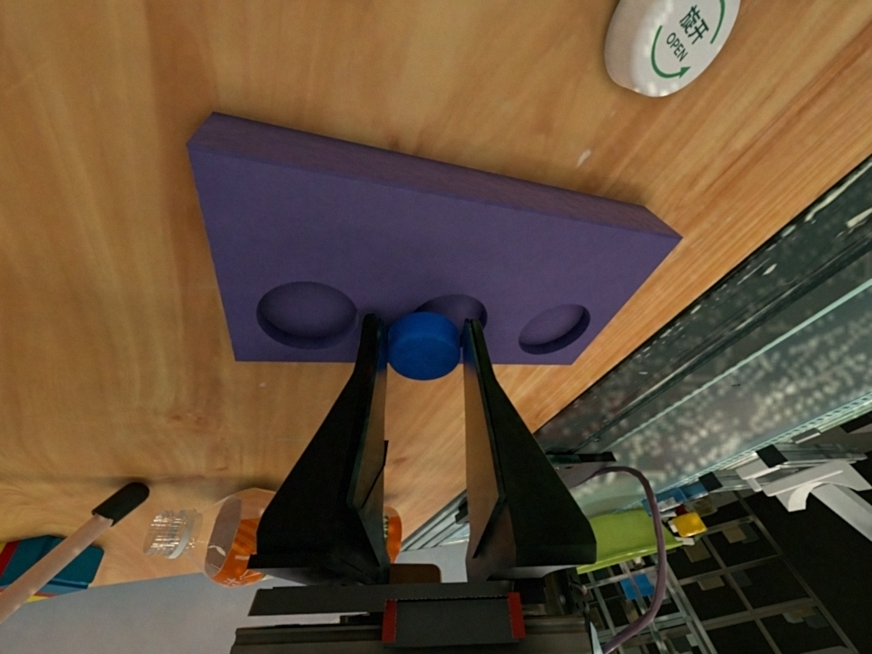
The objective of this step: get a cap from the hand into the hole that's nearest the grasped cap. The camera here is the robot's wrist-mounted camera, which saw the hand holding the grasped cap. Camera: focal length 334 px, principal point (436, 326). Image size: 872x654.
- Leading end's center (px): (423, 338)
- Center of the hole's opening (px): (447, 325)
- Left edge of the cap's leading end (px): (389, 343)
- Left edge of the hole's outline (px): (406, 336)
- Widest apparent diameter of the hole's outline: 84 px
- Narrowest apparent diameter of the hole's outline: 55 px
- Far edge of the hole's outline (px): (452, 350)
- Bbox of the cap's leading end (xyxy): [388, 311, 459, 361]
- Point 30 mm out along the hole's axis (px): (464, 383)
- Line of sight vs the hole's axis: 49°
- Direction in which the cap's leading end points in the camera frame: [-0.03, -0.69, 0.73]
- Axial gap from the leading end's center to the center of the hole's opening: 3 mm
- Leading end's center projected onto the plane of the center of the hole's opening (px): (422, 332)

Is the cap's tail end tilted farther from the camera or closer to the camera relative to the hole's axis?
Closer

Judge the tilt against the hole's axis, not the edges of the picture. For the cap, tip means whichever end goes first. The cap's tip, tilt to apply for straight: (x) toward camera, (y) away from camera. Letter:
x

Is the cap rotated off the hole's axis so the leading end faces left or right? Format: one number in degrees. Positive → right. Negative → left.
9

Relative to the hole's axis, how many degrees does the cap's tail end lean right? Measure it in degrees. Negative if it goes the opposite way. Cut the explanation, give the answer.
-9
